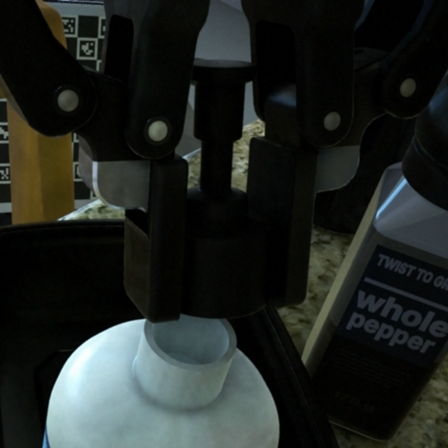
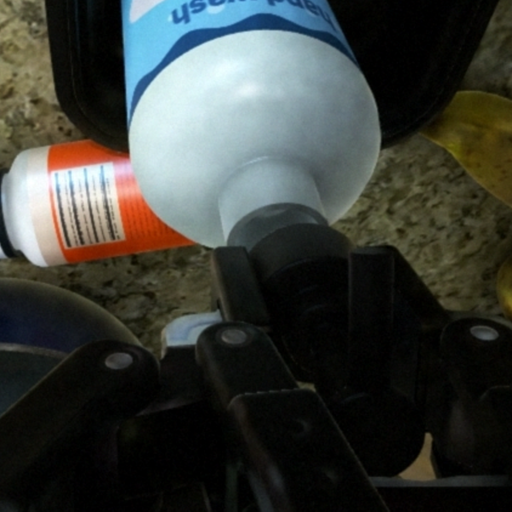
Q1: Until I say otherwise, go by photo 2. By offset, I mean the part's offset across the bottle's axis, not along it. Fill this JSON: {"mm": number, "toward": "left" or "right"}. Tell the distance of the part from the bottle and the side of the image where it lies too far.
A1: {"mm": 2.8, "toward": "right"}
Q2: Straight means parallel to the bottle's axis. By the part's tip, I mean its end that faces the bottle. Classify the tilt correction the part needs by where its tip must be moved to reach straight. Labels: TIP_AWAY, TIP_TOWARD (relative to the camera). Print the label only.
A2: TIP_TOWARD
